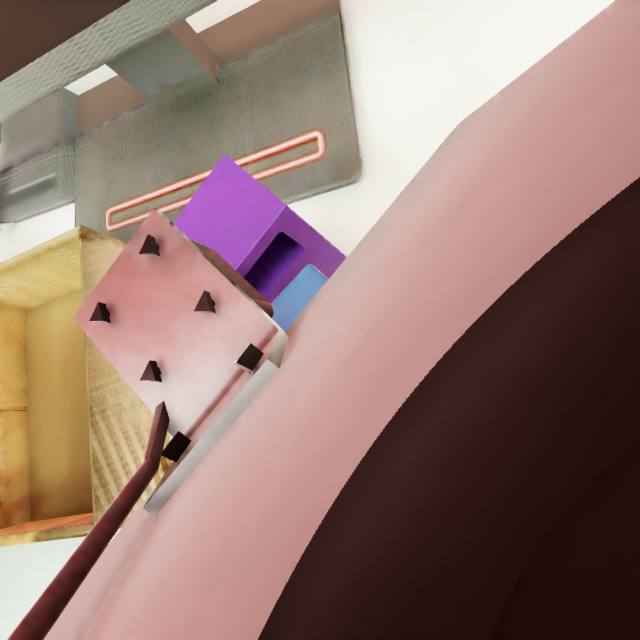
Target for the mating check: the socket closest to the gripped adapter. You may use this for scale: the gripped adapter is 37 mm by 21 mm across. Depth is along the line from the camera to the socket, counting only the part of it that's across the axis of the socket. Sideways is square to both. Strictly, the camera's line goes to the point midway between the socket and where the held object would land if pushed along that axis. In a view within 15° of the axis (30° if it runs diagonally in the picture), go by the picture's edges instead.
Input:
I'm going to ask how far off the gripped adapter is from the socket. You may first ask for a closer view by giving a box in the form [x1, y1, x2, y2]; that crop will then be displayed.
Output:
[180, 200, 380, 400]
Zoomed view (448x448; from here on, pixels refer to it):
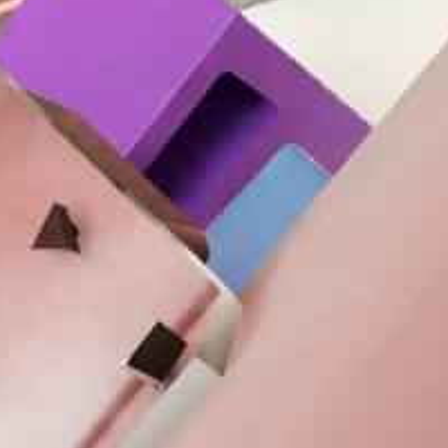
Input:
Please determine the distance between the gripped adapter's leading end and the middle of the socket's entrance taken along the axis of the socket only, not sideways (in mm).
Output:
16.6
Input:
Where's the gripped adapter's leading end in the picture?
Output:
[233, 229]
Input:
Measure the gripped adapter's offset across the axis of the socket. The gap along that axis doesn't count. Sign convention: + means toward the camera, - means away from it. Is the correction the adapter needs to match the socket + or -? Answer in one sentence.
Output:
The correction is -.
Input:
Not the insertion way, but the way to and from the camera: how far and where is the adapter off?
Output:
1.9 mm too close to the camera
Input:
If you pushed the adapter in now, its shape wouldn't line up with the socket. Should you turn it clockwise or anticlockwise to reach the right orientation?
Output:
Turn it anticlockwise.
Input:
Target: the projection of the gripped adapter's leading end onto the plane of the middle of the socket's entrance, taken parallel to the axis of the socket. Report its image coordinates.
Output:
[177, 175]
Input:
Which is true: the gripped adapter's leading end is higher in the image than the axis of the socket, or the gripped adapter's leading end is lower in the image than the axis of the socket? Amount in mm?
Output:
2.5 mm lower
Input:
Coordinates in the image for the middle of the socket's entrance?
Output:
[190, 170]
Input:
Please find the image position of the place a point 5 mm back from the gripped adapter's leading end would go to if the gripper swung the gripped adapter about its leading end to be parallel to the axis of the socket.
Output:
[251, 247]
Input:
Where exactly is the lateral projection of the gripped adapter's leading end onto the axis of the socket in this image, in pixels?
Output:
[246, 223]
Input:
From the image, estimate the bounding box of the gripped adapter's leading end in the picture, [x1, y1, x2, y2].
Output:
[141, 136, 316, 313]
